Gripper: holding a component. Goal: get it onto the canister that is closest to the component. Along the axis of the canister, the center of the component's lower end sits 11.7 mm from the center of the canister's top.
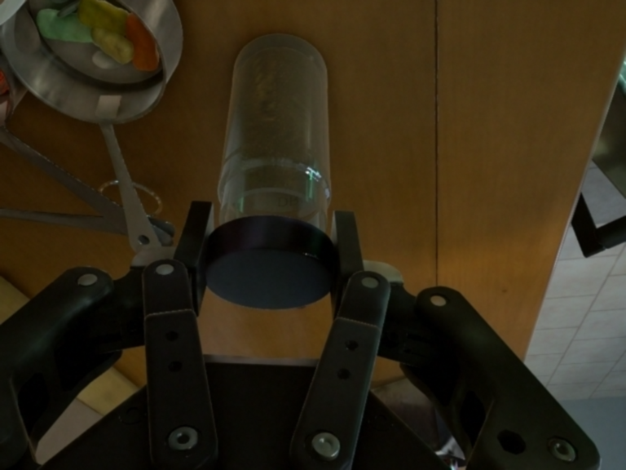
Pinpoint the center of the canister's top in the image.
(273, 223)

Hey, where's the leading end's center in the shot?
(270, 251)

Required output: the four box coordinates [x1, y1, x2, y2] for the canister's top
[219, 187, 327, 253]

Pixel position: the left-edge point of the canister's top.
(218, 220)

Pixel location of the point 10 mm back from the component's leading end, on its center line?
(269, 277)

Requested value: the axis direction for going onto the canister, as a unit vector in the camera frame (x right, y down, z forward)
[-0.01, -0.80, 0.59]

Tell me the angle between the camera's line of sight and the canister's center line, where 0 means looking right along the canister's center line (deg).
52°

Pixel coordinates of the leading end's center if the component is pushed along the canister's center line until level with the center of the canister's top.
(272, 224)

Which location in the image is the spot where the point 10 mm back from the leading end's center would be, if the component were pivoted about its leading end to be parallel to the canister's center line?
(269, 276)

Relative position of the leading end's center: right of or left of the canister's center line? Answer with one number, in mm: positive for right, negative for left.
-0.4

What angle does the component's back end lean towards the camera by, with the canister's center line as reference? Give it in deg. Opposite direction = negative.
-3

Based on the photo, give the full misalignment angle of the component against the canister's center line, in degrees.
3°
